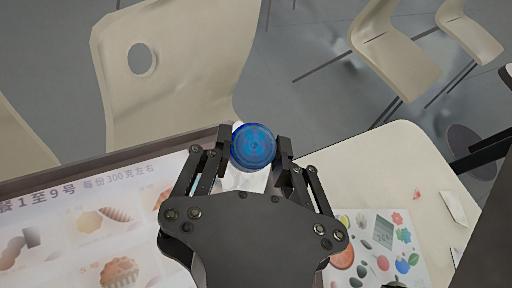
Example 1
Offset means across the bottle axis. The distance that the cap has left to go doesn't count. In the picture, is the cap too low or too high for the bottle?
It's too high in the picture.
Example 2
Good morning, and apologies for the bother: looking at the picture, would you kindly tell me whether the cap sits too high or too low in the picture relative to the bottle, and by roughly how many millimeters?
Too high, by 7.3 mm
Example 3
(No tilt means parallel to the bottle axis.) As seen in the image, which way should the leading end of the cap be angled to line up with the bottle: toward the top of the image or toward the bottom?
bottom
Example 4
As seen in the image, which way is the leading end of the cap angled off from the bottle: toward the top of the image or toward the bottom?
top
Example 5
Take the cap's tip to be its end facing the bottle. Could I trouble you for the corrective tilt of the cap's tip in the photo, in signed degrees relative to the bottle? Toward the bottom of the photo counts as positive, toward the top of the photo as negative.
+15°
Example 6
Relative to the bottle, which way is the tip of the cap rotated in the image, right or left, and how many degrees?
Right, 5 degrees
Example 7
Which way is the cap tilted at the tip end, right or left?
Right
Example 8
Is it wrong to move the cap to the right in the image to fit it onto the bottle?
Yes
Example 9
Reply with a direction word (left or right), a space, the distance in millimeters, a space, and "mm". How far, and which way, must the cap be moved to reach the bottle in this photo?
left 8.5 mm
